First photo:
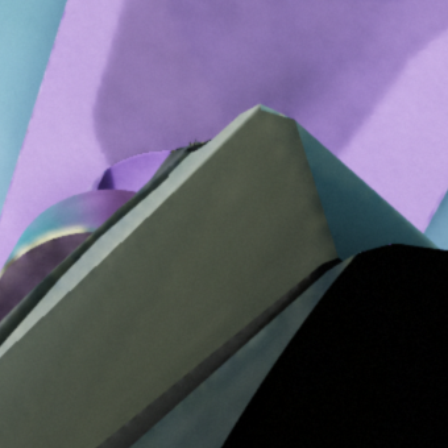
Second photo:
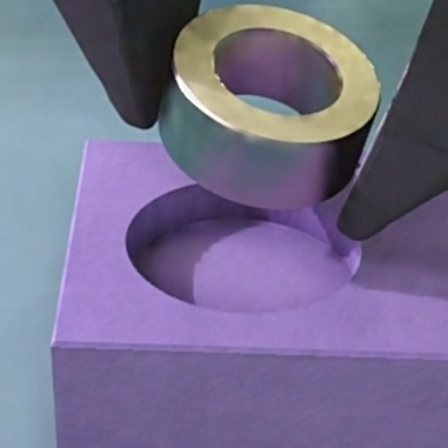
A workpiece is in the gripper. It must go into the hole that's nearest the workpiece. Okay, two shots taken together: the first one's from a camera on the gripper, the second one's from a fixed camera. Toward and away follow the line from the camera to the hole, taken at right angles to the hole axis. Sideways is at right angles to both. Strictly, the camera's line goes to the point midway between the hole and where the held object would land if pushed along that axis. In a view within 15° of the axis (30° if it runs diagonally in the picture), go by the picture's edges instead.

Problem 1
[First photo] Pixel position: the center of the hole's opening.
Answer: [185, 266]
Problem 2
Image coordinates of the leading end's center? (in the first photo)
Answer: [119, 296]
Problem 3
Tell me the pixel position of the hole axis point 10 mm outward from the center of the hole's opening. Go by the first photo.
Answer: [156, 311]
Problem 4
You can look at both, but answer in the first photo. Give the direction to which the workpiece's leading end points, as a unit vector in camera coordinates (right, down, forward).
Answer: [0.17, -0.24, 0.96]
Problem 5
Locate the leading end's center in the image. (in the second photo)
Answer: [259, 137]
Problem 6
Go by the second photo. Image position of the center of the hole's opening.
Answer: [243, 241]
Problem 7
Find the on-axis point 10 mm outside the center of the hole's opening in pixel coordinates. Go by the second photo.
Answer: [247, 173]
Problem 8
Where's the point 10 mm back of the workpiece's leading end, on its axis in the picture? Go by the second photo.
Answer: [277, 73]
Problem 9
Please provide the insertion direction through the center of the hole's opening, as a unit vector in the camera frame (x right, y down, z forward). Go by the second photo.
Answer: [-0.06, 0.77, 0.63]
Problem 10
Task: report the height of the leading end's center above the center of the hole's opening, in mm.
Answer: 13 mm
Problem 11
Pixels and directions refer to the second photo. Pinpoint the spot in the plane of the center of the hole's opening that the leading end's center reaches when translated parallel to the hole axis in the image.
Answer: [253, 224]
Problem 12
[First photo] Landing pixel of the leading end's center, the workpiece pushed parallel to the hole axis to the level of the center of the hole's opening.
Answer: [158, 242]
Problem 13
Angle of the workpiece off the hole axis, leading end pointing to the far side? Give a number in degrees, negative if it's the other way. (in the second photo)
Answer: 11
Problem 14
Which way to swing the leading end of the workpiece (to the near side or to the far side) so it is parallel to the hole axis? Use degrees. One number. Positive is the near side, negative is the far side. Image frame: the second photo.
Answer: 11
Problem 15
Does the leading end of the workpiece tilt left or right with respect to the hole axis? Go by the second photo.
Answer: left
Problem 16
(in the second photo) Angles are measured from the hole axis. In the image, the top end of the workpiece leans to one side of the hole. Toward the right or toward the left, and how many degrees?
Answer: Toward the right, 9°
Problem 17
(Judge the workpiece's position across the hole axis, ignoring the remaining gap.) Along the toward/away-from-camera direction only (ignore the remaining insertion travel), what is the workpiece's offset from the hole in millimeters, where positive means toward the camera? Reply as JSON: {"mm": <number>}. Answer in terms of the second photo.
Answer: {"mm": -4}
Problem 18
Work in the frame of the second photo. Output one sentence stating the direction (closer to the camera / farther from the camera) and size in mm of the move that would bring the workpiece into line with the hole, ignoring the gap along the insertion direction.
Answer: Move it 4 mm closer to the camera.
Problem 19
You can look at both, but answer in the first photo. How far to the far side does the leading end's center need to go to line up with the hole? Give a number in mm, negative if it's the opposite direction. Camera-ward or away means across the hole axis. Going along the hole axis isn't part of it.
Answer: 1
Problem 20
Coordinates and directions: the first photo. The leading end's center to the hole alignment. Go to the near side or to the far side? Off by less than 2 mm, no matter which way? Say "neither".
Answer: neither
